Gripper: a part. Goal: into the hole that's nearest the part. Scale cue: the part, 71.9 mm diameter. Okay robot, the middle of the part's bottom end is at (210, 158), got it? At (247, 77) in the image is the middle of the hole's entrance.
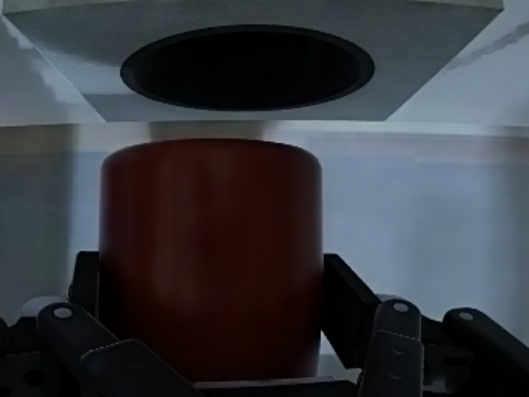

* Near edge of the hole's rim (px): (251, 31)
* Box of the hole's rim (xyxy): [133, 31, 361, 108]
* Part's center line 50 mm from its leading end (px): (208, 314)
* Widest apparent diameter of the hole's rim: 228 px
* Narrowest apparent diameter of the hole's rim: 77 px
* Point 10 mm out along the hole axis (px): (248, 107)
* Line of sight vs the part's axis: 80°
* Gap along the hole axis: 25 mm
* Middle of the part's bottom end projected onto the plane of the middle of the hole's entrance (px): (209, 85)
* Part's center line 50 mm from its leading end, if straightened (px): (208, 314)
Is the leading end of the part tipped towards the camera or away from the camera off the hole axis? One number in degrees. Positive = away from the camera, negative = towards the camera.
0
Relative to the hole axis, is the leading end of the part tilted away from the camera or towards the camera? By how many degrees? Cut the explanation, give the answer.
0°
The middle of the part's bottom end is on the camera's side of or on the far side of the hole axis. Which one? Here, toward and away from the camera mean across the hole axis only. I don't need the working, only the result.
Far side
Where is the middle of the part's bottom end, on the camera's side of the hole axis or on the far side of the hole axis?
Far side
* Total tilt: 0°
